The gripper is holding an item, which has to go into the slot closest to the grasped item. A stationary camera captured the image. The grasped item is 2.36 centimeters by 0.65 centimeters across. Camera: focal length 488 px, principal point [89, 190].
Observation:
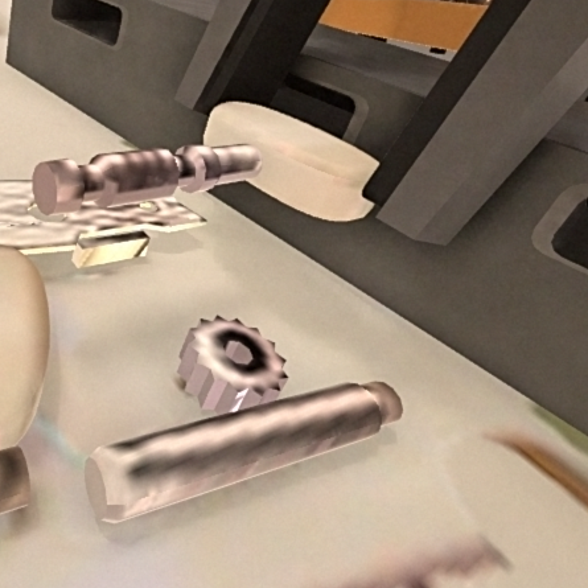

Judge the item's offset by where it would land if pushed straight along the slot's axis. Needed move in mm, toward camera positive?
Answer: -9.2 mm

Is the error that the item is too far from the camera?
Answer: No

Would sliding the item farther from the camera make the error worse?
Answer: No

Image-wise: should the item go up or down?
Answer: Up

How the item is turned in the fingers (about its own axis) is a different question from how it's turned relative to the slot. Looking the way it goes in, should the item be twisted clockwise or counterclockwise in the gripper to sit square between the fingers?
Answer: It should be twisted clockwise in the gripper.

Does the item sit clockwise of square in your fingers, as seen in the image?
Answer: No

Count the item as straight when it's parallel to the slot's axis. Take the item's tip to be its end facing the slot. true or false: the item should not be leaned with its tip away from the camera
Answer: false

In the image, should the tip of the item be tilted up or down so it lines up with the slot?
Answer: up

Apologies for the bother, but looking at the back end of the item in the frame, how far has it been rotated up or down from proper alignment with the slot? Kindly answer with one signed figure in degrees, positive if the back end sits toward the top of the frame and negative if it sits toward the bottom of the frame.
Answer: +3.1°
